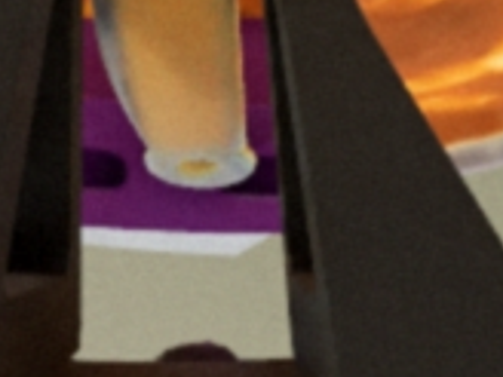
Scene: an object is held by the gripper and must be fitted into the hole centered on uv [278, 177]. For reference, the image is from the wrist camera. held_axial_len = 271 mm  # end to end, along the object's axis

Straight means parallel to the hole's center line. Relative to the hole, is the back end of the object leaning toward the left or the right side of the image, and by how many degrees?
Toward the left side, 6 degrees
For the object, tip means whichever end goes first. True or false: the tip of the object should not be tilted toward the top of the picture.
False
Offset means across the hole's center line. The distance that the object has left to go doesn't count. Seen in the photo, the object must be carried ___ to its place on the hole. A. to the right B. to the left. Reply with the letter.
A
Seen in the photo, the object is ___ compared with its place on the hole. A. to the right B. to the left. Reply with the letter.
B
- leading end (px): x=203, y=181
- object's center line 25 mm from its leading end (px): x=195, y=129
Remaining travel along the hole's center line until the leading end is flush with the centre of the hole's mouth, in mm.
Unclear from nearly end-on: probably 0 to 8 mm. A side view would settle it.
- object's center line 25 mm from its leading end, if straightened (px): x=210, y=186
